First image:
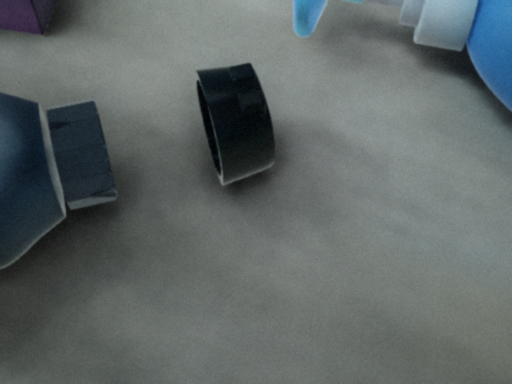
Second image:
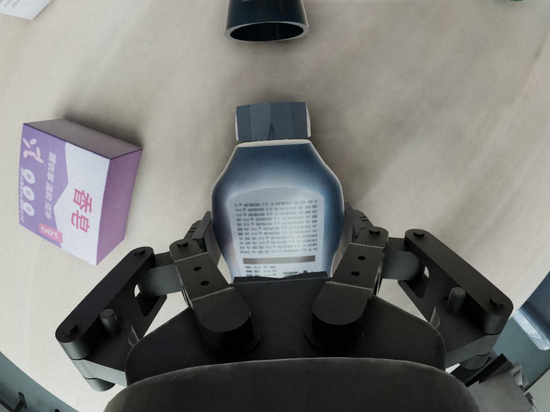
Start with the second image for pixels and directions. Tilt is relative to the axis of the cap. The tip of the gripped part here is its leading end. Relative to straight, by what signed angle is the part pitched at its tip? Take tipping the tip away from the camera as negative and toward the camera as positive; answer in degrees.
-3°
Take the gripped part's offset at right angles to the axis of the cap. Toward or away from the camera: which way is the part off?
Toward the camera
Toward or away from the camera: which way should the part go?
Away from the camera
